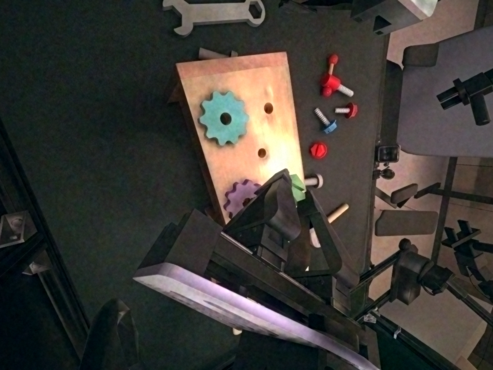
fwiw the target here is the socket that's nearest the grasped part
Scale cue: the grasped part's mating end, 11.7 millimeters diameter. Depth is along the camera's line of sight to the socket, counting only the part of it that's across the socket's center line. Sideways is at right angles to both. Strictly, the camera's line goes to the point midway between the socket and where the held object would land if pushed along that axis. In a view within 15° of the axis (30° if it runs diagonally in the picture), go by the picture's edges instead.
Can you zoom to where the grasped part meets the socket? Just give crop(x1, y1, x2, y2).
crop(200, 160, 300, 260)
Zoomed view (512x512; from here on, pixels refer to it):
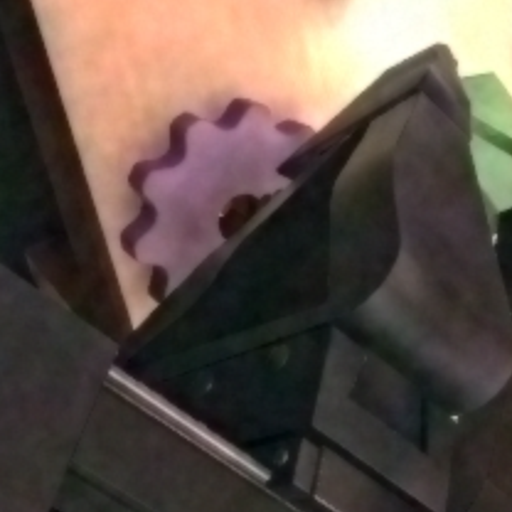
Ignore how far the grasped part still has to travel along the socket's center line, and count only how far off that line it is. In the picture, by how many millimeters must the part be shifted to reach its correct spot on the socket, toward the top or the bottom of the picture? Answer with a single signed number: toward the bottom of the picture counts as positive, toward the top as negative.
+3.5 mm
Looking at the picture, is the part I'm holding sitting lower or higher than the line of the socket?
higher
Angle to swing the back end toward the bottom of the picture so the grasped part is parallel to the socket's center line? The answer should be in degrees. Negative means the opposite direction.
32.9
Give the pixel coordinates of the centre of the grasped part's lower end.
(271, 218)
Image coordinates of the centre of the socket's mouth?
(242, 219)
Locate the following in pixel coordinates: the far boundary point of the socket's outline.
(261, 231)
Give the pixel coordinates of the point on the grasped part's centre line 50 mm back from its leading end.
(457, 150)
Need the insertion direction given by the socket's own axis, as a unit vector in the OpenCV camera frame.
[-0.46, -0.19, 0.87]
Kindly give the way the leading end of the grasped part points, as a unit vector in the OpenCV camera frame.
[-0.65, 0.31, 0.70]
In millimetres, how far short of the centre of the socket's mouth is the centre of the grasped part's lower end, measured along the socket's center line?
12.3 mm
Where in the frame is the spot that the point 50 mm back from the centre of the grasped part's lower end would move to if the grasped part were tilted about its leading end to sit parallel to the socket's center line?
(413, 298)
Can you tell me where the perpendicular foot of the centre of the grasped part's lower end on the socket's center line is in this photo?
(268, 235)
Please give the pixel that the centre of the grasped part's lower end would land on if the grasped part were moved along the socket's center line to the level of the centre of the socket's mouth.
(244, 203)
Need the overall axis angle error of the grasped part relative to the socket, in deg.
32.9°
